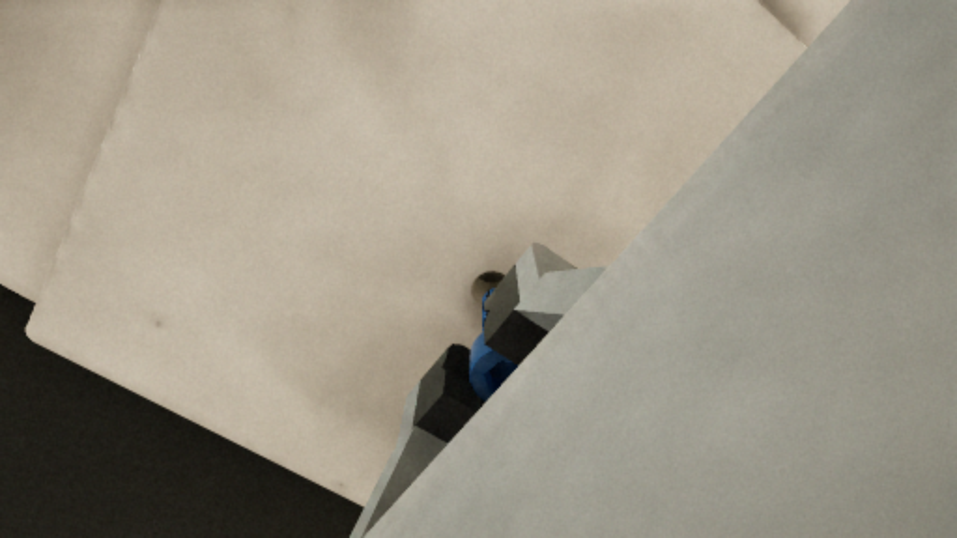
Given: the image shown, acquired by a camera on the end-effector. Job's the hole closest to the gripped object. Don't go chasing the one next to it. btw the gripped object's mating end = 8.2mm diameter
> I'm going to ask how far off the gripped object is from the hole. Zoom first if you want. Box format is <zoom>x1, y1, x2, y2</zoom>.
<zoom>430, 250, 620, 440</zoom>
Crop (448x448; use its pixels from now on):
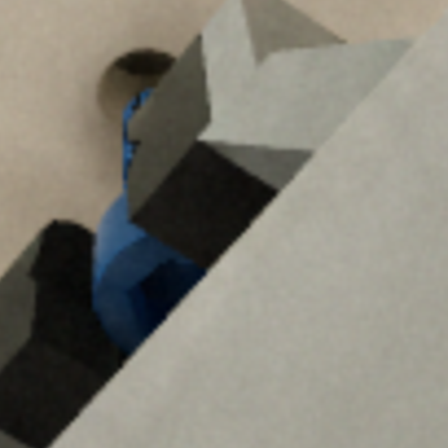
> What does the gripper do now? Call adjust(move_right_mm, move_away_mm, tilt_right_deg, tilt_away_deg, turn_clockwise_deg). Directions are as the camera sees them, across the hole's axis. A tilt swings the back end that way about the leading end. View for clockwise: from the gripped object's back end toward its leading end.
adjust(-1.7, -2.0, -1, 0, 0)
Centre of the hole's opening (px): (146, 95)
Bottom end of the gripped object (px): (166, 123)
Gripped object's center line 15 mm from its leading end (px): (174, 207)
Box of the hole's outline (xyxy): [99, 52, 193, 136]
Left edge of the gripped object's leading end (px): (122, 125)
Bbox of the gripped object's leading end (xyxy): [122, 85, 209, 161]
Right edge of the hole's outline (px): (194, 93)
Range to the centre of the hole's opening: 11.7 cm
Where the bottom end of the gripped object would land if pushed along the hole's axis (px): (165, 113)
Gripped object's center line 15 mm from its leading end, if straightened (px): (170, 208)
